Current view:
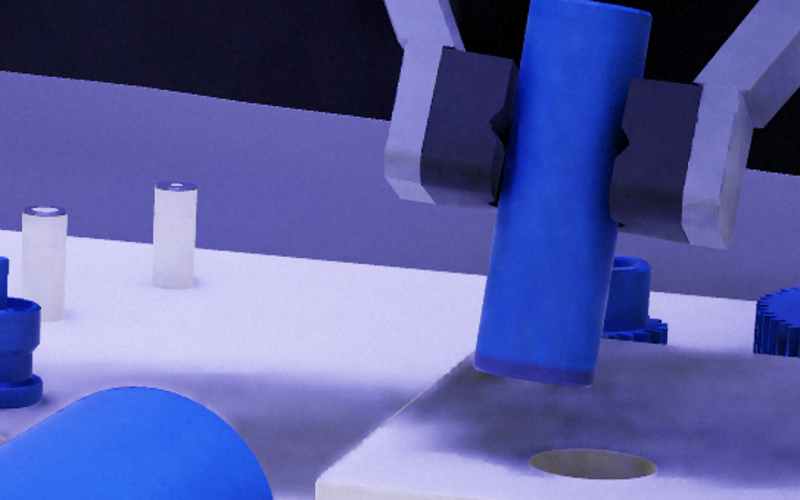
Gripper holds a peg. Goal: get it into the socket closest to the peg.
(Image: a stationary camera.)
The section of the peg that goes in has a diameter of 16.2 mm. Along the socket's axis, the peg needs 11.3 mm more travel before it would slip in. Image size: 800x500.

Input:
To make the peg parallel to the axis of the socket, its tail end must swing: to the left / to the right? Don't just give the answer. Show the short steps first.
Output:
Leading end at (532, 378)
30 mm back along its center line: (567, 153)
If it were straight, that would be at (545, 153)
The difference has a component of 21.4 px to the right
At about 7.64 px/mm, that's 21.4 / 7.64 = 2.8 mm
Its tail end leans asin(2.8 / 30) = 5° that way, so its leading end points to the left
Answer: left
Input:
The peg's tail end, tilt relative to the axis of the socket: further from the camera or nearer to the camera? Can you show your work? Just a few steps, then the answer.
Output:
If it were straight, the peg would be seen about 78° from end-on
It's seen about 87° from end-on
Its tail end leans 87 - 78 = 9° further from the camera, so its leading end points nearer to the camera
Answer: further
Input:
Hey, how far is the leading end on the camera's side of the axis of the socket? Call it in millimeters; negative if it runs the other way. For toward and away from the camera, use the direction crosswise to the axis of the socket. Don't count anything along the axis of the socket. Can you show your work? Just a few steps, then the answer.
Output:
Leading end at (532, 378), socket at (593, 463)
Gap along the axis ≈ 11.3 mm
Pushed straight in, it lands at (528, 461)
Its miss has a component of 2.2 px nearer to the camera
Scale that way ≈ 1.79 px/mm
Offset = 2.2 / 1.79 = 1.2 mm
Answer: 1.2
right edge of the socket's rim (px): (657, 467)
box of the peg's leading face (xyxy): [472, 368, 593, 388]
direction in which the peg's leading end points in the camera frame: [-0.15, 0.99, 0.03]
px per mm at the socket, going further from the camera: 1.8
